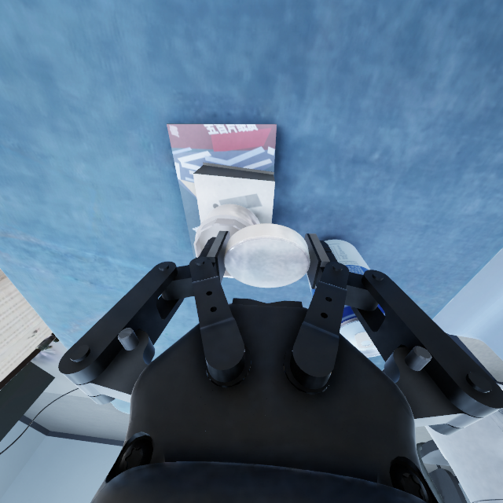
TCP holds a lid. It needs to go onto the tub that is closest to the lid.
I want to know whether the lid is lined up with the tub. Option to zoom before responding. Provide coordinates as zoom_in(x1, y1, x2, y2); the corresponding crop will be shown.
zoom_in(80, 110, 360, 390)
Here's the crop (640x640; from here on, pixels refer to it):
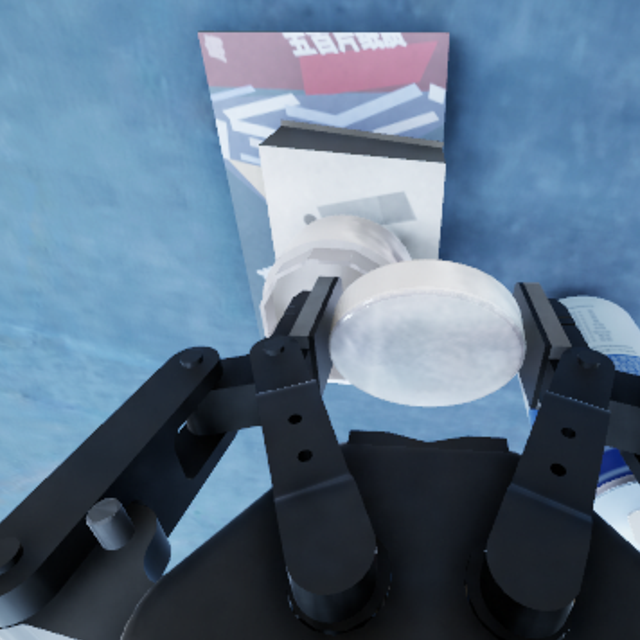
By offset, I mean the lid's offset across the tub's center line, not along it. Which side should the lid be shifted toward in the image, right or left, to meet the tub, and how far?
Left, 30.6 mm
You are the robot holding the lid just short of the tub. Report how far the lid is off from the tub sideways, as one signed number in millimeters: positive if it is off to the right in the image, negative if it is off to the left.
+30.6 mm
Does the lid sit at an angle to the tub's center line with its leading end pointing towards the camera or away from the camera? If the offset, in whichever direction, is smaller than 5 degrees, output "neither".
Towards
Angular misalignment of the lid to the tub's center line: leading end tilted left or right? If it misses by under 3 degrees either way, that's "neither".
Left
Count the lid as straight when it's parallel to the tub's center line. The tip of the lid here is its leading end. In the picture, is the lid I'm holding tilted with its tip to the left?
Yes
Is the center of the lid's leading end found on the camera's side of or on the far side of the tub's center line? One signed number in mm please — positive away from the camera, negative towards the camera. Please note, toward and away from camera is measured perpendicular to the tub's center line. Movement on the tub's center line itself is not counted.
-14.0
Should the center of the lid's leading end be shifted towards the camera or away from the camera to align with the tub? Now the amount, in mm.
Away, 14.0 mm
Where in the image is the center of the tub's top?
(332, 326)
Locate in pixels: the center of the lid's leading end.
(425, 327)
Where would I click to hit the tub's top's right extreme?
(405, 340)
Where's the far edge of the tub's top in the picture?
(325, 381)
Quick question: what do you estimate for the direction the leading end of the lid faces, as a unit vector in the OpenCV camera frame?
[0.07, -0.76, 0.64]
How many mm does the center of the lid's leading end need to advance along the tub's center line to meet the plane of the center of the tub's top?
10.2 mm
